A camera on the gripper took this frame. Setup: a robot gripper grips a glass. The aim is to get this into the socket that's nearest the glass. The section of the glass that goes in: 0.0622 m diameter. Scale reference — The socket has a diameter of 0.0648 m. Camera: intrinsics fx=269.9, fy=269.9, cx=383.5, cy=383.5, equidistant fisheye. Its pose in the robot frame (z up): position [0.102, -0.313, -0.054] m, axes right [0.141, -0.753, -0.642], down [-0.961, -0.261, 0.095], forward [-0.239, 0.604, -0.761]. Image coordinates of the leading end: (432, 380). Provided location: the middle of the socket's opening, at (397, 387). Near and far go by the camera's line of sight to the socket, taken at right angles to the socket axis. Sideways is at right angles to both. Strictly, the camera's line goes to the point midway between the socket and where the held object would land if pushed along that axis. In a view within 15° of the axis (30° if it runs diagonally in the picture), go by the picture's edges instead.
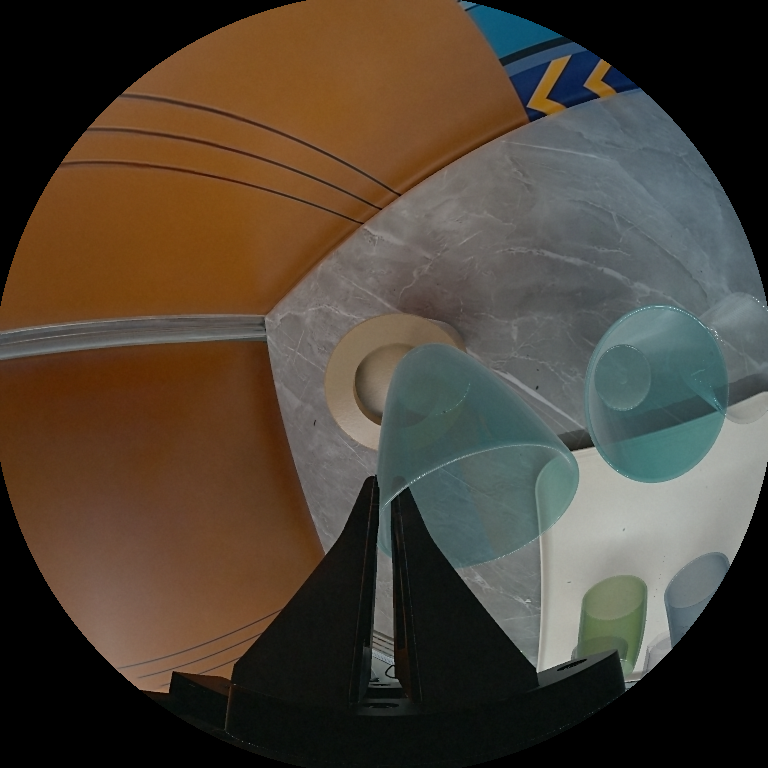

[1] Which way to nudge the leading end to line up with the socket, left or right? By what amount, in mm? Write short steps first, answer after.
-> Leading end at (432, 380), socket at (397, 387)
Gap along the axis ≈ 10.0 mm
Pushed straight in, it lands at (430, 377)
Its miss has a component of 33.7 px right
Scale that way ≈ 1.38 px/mm
Offset = 33.7 / 1.38 = 24.4 mm
Final answer: left, 24.4 mm
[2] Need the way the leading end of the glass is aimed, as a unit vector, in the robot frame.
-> [0.23, 0.67, -0.71]
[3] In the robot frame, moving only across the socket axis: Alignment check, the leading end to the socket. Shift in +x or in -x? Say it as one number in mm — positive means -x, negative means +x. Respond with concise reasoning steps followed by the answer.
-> Move right ≈ -24.5 mm, along [0.59, -0.60, -0.53]
Move away from the camera ≈ -4.5 mm, along [-0.81, -0.44, -0.39]
x: -24.5 × 0.59 + -4.5 × -0.81 = -10.8 mm
Final answer: 10.8
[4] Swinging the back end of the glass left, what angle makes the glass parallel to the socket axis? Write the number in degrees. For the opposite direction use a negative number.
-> -6
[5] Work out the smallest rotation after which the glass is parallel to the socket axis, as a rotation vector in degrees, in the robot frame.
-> [-2, 10, 9]
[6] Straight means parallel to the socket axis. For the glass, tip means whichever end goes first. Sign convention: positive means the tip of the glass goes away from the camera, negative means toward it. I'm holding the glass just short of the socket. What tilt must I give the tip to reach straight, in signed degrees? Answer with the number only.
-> 12
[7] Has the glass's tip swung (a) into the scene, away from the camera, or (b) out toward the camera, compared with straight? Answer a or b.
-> b
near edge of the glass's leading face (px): (415, 346)
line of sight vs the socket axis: 15 deg
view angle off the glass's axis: 29 deg
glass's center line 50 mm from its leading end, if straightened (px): (450, 403)
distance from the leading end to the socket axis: 24.9 mm
